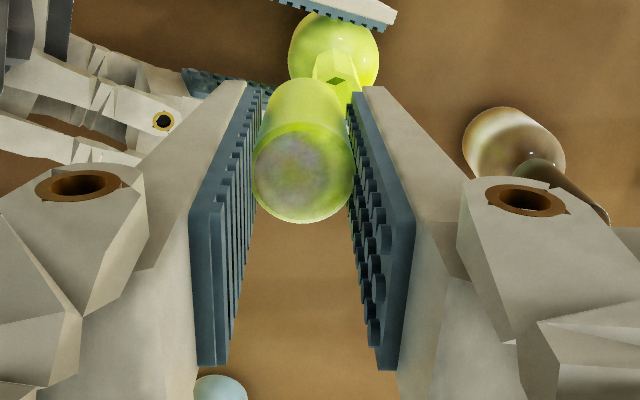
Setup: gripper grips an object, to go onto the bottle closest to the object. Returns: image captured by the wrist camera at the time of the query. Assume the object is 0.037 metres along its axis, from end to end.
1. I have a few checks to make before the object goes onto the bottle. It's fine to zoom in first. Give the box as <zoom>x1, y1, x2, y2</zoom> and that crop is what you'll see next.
<zoom>210, 30, 380, 200</zoom>
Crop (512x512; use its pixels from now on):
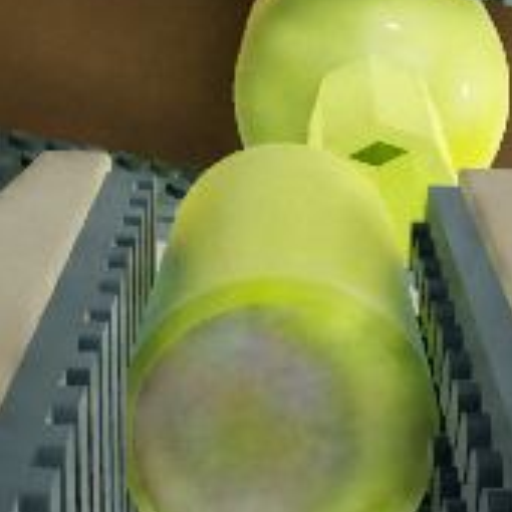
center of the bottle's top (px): (382, 200)
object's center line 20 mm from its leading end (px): (280, 341)
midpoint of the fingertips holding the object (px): (279, 331)
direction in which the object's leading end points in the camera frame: [-0.02, -0.42, 0.91]
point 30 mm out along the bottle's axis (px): (397, 314)
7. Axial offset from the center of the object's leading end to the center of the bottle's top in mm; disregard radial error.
Hard to tell when looking along the axis: about 12 to 26 mm. A side view would help.
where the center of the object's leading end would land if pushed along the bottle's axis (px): (288, 197)
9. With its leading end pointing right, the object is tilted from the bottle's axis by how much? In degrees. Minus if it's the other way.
-1
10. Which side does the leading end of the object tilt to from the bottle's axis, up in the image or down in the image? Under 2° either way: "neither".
neither
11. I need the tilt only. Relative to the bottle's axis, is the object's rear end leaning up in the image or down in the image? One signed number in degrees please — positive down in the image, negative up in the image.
-1
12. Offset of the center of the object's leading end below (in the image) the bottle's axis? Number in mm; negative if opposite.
-0.3
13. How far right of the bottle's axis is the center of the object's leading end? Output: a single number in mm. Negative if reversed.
-7.8
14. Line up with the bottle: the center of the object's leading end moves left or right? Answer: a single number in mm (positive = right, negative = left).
7.8
